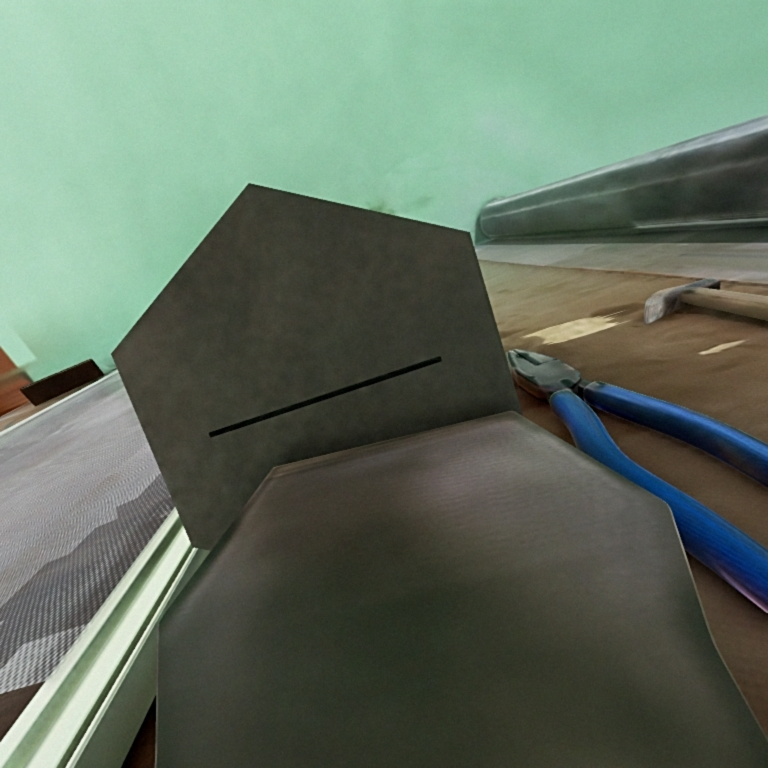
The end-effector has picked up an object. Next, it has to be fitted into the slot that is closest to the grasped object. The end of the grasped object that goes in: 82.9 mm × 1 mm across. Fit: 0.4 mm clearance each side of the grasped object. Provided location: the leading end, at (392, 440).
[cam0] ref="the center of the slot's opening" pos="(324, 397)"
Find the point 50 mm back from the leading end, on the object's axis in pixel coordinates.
(404, 517)
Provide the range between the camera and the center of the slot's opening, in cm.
11.4 cm
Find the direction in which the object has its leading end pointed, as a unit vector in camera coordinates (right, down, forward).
[-0.02, -0.11, 0.99]
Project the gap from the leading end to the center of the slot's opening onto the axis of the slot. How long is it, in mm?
Can't tell exactly from nearly end-on: probably 0 to 5 mm. A look from the side would help.
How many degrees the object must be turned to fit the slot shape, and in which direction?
5° counterclockwise
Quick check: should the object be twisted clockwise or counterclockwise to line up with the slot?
counterclockwise
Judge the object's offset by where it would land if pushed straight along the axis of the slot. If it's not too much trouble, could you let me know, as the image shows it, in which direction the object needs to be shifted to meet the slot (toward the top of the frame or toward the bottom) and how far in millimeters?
Toward the top of the frame, 14 mm
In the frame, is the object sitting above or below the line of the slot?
Below
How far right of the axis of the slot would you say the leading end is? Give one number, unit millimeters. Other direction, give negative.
23
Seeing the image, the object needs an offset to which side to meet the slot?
The left
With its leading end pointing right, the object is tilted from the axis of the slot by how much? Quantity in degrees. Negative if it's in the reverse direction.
0
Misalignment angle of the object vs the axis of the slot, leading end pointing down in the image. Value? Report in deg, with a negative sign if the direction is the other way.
-1
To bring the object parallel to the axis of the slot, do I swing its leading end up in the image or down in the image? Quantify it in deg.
Down, 1°
